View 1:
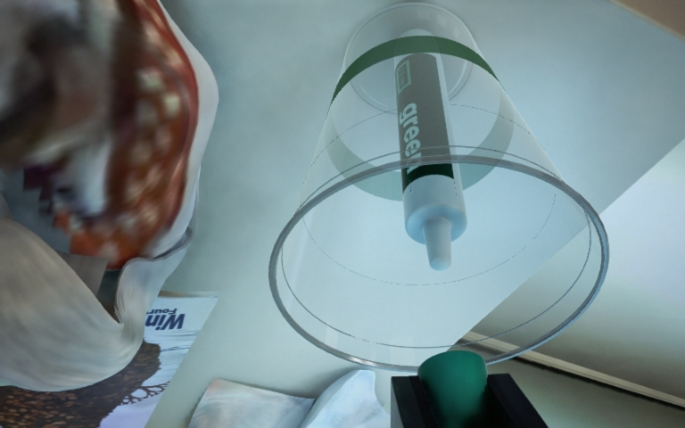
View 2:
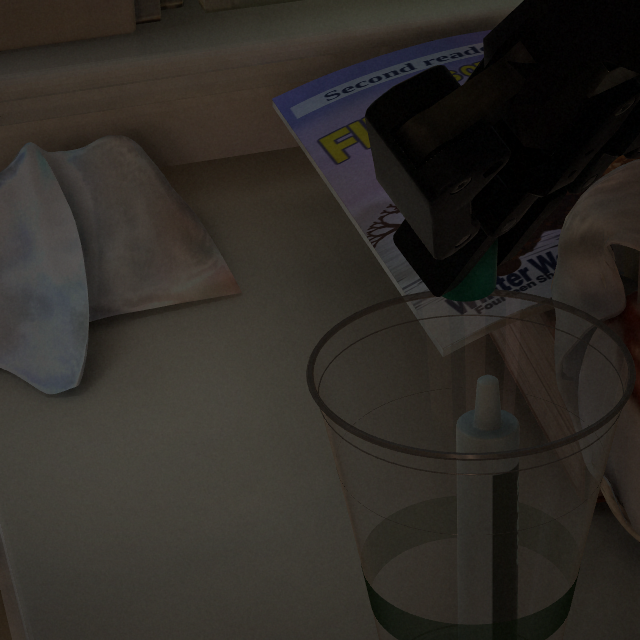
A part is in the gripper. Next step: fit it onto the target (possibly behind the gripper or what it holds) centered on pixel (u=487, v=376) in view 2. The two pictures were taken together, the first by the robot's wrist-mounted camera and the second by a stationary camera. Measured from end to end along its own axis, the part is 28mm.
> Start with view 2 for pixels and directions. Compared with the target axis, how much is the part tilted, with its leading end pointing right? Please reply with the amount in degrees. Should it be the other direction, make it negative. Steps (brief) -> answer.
Leading end at [465, 287]
10 mm back along its center line: [464, 255]
If it were straight, that would be at [465, 256]
The difference has a component of 0.8 px left
At about 3.64 px/mm, that's 0.8 / 3.64 = 0.2 mm
Its tail end leans asin(0.2 / 10) = 1° that way, so its leading end points right
=> 1
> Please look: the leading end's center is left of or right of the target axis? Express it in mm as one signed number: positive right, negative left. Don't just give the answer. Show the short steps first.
Leading end at [465, 287], target at [487, 376]
Gap along the axis ≈ 25.6 mm
Pushed straight on, it lands at [465, 367]
Its miss has a component of 22.2 px left
Scale that way ≈ 3.55 px/mm
Offset = 22.2 / 3.55 = 6.3 mm
=> -6.3
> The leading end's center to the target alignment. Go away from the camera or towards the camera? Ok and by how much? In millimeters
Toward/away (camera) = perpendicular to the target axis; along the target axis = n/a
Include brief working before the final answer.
View 2: leading end at [465, 287], target at [487, 376]
View 1: leading end at [450, 366], target at [441, 267]
Let g be the gap along the axis, d the offset away from view 2's camera, and s the offset to the right in view 2
s ≈ -6.3 mm
In view 2 it looks 24.6 mm out along the axis: 0.86 g + 0.52 d = 24.6
In view 1 it looks -0.8 mm across the axis (right is positive): -0.83 d - 0.55 s = -0.8
Solving: g = 25.5 mm, d = 5.1 mm
=> Towards, 5.1 mm
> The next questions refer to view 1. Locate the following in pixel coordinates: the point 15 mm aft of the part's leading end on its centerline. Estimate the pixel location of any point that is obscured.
[457, 423]
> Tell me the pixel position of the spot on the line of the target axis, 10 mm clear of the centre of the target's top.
[445, 297]
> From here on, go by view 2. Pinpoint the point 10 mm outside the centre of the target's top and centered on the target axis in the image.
[487, 345]
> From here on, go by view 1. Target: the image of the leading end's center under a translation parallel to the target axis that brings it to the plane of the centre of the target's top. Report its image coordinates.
[440, 286]
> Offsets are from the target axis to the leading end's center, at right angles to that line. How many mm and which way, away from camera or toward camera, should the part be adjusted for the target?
8.1 mm toward the camera.
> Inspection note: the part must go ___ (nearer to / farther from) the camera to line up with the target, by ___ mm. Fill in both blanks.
Nearer to, 8.1 mm
